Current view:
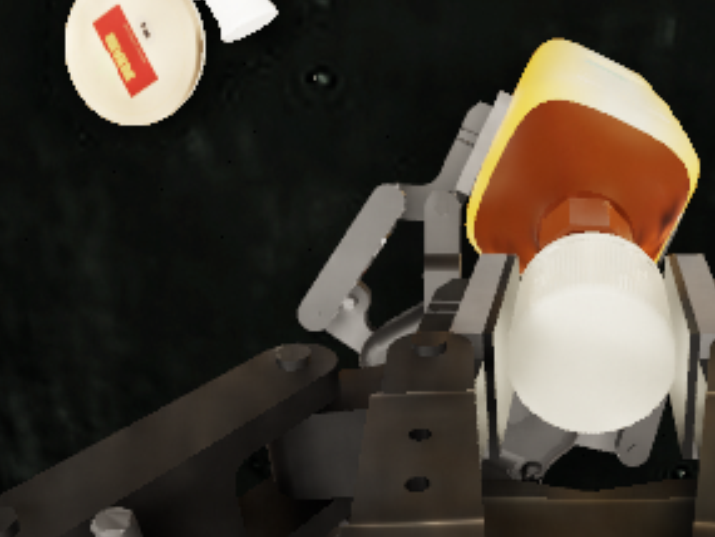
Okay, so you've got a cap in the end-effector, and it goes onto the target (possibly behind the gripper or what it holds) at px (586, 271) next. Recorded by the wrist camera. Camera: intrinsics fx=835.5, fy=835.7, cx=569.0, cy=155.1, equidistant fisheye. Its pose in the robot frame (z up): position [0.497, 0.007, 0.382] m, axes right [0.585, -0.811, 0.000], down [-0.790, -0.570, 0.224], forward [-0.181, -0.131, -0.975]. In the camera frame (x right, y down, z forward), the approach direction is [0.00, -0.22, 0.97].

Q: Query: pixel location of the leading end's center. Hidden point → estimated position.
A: [591, 302]
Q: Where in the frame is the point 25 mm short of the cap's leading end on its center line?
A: [592, 363]
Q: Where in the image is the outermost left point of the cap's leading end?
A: [517, 305]
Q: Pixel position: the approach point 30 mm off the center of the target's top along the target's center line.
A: [589, 327]
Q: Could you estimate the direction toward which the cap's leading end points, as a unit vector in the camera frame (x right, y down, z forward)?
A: [0.02, -0.24, 0.97]
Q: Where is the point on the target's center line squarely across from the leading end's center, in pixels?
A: [588, 317]
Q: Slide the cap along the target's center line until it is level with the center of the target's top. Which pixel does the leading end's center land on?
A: [588, 258]
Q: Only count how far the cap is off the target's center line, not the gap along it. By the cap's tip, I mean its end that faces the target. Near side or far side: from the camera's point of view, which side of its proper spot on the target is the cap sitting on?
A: Near side
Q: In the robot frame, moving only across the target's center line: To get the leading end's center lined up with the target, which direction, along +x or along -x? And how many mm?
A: -x, 2.9 mm
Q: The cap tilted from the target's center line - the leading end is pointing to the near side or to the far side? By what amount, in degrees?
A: near side, 1°
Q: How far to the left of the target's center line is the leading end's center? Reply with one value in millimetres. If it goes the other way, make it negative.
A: -0.8
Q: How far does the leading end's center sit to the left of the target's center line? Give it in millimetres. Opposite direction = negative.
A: -0.8
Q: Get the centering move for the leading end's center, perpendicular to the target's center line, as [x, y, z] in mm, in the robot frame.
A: [-2.9, -1.3, 0.0]
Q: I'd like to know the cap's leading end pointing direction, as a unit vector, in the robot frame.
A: [0.03, -0.01, -1.00]
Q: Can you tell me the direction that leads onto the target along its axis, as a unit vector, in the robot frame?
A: [0.00, 0.00, -1.00]
